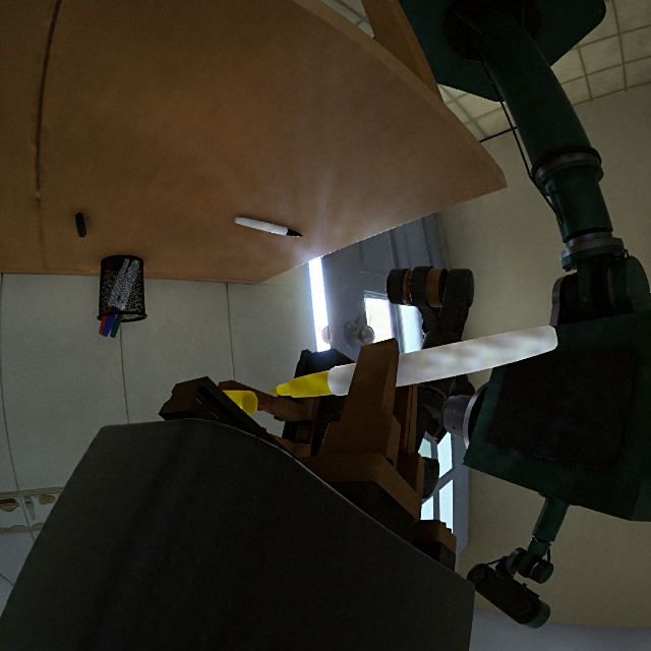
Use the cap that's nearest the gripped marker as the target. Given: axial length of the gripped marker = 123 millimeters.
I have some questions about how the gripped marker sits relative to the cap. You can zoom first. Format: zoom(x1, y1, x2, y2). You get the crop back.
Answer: zoom(190, 320, 350, 480)
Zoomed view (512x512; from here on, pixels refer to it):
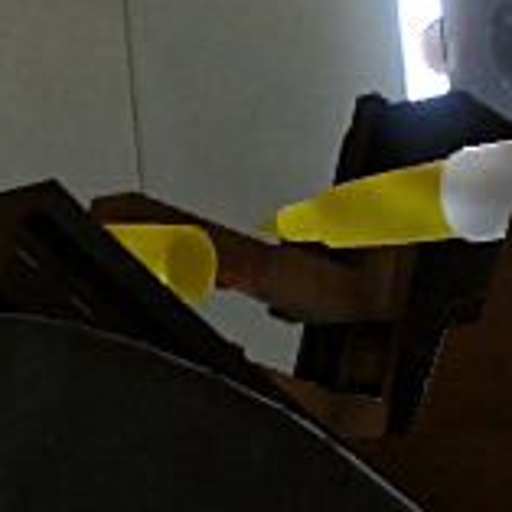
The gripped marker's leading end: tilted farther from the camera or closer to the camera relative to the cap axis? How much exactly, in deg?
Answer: 3° farther
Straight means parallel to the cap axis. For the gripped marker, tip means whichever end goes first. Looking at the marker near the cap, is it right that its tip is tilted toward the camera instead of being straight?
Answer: No
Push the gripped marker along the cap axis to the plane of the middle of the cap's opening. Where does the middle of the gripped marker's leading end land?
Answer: x=144, y=228
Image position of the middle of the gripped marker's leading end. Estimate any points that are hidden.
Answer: x=259, y=228
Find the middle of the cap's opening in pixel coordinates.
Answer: x=191, y=264
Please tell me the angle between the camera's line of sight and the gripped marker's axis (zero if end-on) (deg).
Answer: 48
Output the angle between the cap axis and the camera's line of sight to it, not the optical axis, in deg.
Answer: 47
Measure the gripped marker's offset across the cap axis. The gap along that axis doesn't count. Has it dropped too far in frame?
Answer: No
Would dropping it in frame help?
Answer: Yes
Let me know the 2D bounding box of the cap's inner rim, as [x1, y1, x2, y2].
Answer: [167, 230, 213, 297]
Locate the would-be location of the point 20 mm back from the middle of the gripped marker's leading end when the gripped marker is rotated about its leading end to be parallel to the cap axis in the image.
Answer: x=371, y=226
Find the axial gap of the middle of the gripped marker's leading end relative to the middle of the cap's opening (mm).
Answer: 24.4
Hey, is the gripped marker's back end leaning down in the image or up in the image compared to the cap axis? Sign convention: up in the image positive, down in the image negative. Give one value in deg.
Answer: 5
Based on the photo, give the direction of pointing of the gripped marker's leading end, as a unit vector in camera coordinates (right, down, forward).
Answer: [-0.83, 0.23, 0.52]
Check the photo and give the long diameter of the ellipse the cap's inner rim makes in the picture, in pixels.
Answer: 67
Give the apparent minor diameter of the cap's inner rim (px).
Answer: 46
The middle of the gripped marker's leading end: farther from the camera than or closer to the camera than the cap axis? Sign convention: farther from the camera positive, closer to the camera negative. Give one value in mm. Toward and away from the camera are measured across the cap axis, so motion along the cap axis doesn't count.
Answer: -11.3
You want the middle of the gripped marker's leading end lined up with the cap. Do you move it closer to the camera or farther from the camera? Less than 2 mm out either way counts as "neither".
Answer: Farther
